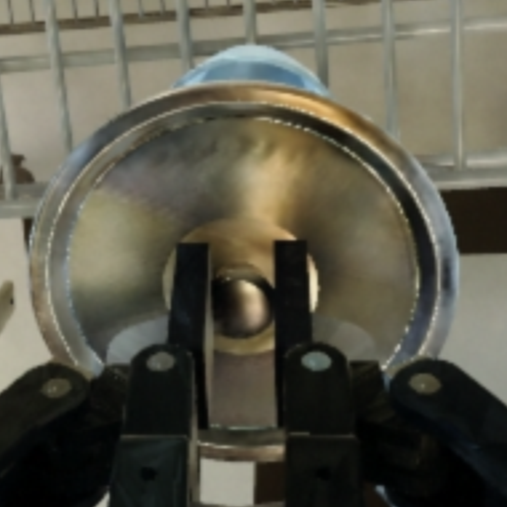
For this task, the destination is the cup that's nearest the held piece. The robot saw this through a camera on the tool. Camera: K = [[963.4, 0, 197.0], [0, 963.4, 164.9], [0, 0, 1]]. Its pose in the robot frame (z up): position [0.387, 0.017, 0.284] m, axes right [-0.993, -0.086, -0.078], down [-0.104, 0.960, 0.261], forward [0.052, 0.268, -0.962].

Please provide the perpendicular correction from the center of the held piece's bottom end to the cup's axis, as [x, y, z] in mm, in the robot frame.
[1.2, -26.8, 0.0]
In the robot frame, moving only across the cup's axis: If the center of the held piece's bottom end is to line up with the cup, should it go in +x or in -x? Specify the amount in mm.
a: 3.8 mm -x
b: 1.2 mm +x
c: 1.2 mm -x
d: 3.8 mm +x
b
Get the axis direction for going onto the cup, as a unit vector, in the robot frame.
[0.00, 0.00, -1.00]
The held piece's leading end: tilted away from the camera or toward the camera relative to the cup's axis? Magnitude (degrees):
Toward, 5.4°
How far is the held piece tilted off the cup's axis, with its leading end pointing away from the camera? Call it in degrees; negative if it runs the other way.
-5.4
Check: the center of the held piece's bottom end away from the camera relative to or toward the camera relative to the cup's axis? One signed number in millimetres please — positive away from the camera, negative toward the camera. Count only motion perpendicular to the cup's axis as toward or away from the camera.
26.8
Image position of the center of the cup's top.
(247, 160)
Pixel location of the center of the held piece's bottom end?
(240, 279)
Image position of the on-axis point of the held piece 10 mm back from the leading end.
(239, 300)
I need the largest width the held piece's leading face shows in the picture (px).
366 px
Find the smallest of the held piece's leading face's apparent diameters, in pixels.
323 px
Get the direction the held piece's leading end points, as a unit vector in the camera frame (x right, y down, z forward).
[0.06, -0.35, 0.93]
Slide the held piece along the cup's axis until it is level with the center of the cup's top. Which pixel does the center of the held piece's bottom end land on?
(241, 268)
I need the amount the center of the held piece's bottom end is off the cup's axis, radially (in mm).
26.9 mm
